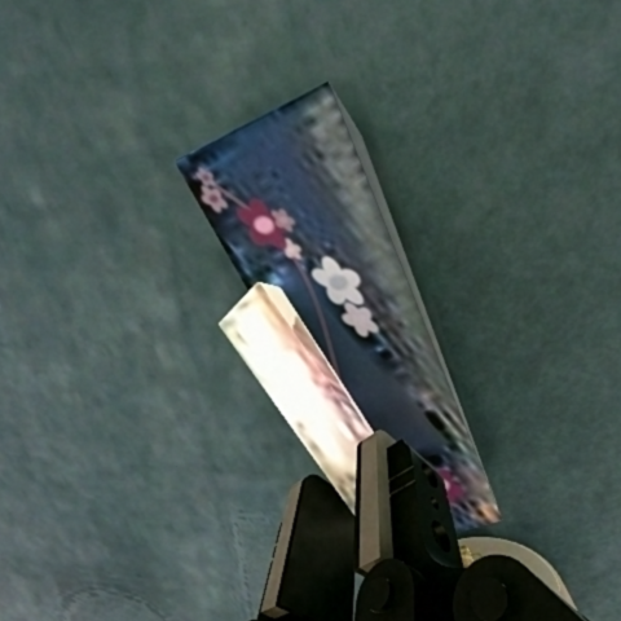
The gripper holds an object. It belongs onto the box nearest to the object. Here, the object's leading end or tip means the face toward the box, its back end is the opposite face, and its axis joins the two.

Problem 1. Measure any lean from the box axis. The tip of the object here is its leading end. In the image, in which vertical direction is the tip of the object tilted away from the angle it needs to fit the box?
Down
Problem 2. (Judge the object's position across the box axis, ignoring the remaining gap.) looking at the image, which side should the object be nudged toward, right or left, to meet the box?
right
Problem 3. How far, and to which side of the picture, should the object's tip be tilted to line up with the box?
13° to the left
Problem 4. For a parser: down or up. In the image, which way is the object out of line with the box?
down
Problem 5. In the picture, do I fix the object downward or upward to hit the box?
Fix it upward in the picture.
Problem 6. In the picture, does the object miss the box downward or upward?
It misses downward in the picture.
